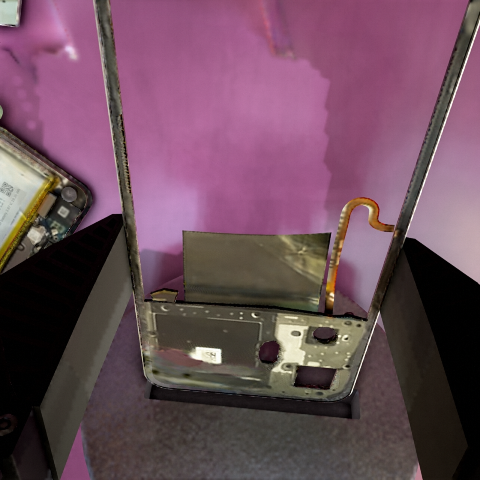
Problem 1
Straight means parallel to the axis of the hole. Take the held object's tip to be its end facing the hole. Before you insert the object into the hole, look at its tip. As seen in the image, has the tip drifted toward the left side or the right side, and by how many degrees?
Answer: The right side, 1.5 degrees
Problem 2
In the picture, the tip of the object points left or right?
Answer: right
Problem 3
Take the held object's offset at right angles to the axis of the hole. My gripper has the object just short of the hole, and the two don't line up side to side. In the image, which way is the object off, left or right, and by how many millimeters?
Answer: Left, 2.5 mm
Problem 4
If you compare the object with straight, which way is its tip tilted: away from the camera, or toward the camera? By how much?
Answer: Toward the camera, 7.3 degrees
